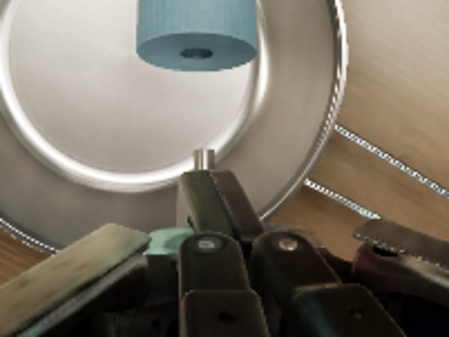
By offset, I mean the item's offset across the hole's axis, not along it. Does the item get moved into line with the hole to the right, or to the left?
left
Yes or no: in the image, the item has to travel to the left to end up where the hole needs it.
Yes
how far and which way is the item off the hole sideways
2 mm right
